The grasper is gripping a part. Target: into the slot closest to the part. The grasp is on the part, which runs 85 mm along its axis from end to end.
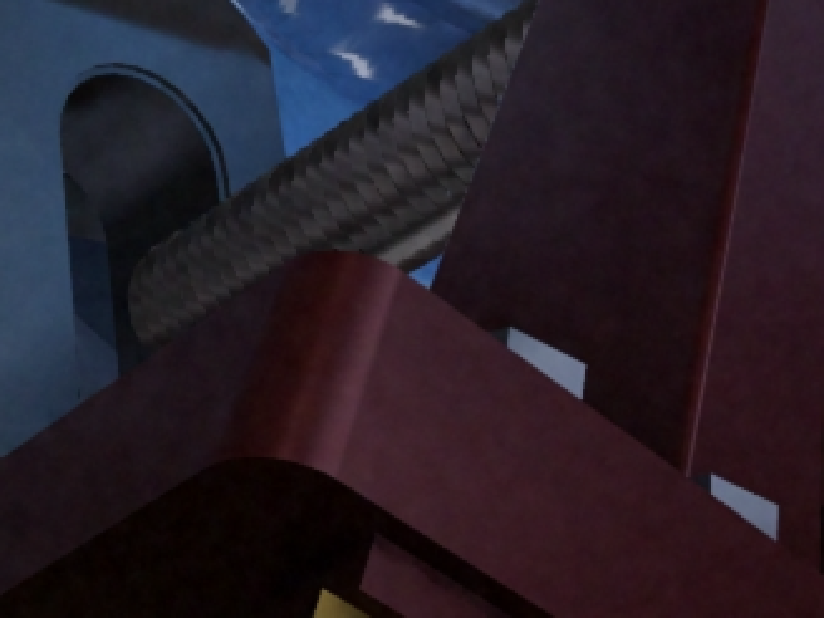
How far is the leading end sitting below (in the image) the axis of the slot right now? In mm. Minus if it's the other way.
+3.5
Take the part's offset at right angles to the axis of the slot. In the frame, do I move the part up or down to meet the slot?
up
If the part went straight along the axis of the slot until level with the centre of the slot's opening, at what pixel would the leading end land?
(184, 316)
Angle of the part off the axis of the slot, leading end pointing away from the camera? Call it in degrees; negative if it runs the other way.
+9
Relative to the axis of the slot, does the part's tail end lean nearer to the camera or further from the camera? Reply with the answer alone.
nearer
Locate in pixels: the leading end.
(198, 308)
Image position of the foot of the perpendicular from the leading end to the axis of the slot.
(174, 281)
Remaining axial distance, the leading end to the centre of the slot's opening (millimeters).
2.0 mm
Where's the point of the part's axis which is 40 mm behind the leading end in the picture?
(463, 144)
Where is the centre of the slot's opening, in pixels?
(160, 289)
